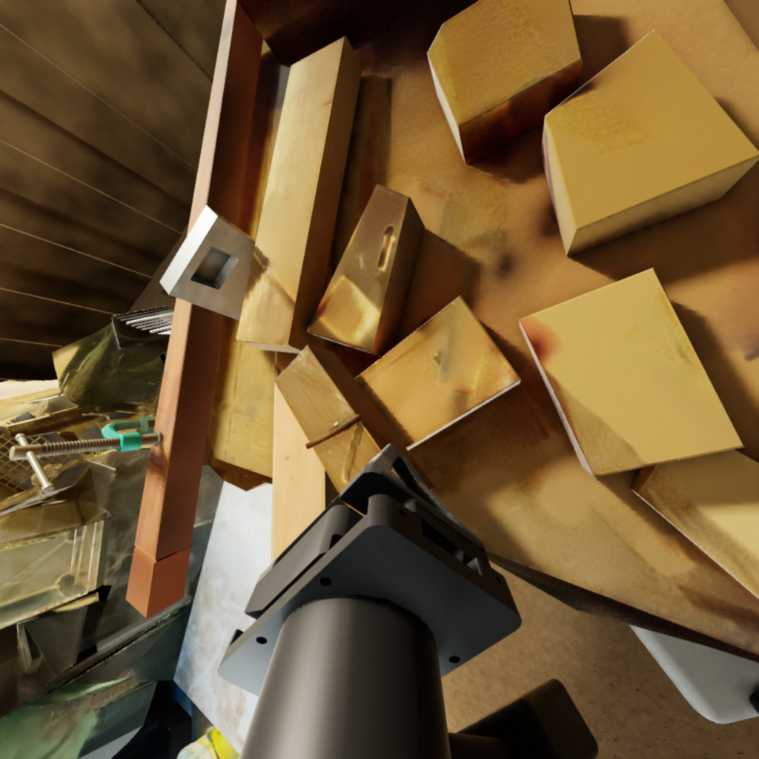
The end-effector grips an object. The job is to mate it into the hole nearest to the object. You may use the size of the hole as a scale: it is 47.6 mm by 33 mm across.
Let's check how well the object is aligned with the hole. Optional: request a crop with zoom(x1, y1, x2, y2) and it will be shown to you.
zoom(100, 150, 490, 540)
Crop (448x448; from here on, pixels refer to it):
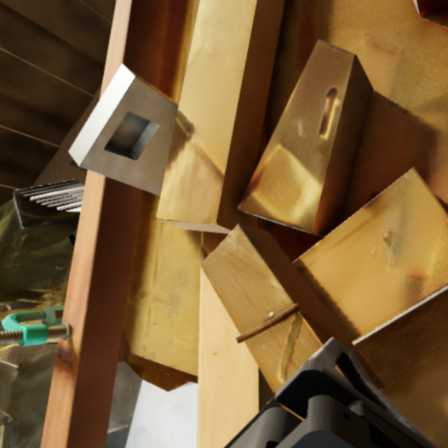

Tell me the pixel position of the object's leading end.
(235,247)

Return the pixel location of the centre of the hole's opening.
(132,137)

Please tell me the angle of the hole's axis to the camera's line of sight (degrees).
34 degrees

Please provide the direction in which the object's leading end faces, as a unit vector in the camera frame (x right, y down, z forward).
[-0.55, -0.72, 0.42]

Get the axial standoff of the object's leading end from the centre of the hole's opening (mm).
182 mm

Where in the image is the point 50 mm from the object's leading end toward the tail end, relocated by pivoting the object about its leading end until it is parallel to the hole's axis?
(275,292)

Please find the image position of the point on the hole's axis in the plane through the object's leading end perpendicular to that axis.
(237,254)

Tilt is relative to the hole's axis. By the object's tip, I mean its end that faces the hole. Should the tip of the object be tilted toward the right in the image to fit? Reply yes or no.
no

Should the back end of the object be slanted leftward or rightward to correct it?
It should be slanted rightward.

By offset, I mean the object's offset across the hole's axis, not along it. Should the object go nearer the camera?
No

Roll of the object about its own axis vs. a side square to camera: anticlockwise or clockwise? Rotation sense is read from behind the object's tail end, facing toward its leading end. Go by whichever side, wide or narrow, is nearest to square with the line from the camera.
anticlockwise
